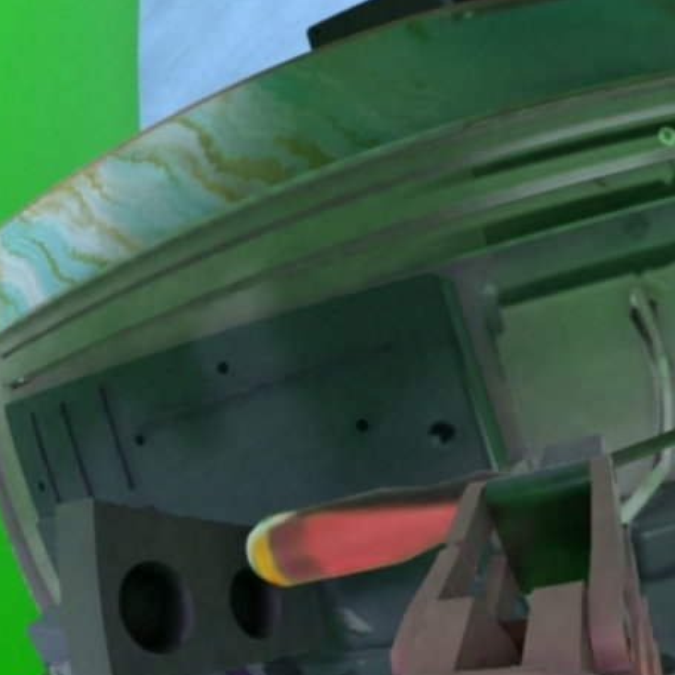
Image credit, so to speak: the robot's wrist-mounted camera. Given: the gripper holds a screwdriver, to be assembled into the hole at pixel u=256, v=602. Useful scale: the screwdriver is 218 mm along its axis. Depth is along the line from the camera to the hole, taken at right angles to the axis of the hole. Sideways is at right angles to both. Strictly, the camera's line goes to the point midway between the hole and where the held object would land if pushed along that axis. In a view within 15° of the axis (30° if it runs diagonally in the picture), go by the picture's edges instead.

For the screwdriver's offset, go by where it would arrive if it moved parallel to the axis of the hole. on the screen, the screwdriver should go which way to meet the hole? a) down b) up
a
